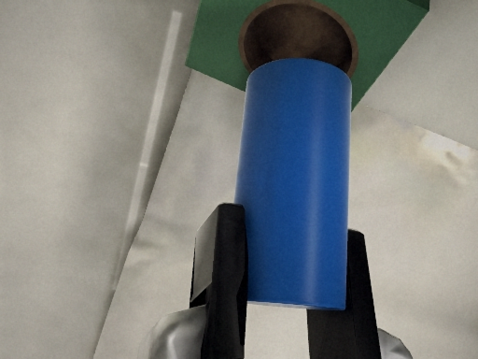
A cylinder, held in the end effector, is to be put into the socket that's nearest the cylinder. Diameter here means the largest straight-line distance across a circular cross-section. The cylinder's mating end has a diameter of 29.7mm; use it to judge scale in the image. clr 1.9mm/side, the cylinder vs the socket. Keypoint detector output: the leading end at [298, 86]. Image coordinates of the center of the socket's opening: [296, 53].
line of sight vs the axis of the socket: 38.2°
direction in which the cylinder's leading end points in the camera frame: [0.10, -0.95, 0.30]
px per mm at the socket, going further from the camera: 2.7
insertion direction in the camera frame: [0.28, -0.77, 0.57]
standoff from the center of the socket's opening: 14 mm
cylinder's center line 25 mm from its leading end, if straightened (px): [277, 151]
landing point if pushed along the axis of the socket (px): [308, 55]
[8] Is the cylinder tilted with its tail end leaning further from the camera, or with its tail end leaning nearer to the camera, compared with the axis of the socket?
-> further
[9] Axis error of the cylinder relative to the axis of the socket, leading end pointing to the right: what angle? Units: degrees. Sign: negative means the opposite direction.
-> -12.7
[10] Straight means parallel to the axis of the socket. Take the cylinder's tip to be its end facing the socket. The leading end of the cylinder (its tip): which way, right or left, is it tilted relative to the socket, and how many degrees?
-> Left, 12.7°
